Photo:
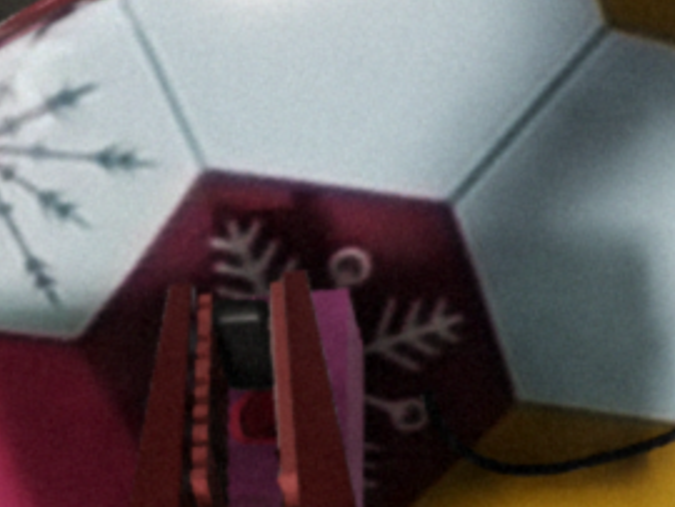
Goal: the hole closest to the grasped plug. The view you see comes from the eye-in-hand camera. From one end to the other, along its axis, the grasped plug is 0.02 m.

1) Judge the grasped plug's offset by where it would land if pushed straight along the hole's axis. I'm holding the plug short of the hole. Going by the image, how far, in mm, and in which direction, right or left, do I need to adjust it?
2 mm, right

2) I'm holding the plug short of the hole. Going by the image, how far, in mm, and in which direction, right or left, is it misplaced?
2 mm, left

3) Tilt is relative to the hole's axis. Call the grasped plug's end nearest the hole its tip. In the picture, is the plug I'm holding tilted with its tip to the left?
Yes

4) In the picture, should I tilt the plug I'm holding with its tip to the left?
No

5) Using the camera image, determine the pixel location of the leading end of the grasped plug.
(253, 382)

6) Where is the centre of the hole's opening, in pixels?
(277, 413)

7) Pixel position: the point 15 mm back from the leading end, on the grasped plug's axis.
(242, 323)

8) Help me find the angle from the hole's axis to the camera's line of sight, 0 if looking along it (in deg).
35 deg

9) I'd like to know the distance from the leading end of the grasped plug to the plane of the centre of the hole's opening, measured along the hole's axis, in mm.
11 mm

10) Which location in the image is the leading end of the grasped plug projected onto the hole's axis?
(264, 379)

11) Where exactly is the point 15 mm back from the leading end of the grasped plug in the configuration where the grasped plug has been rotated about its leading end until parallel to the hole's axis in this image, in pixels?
(233, 330)
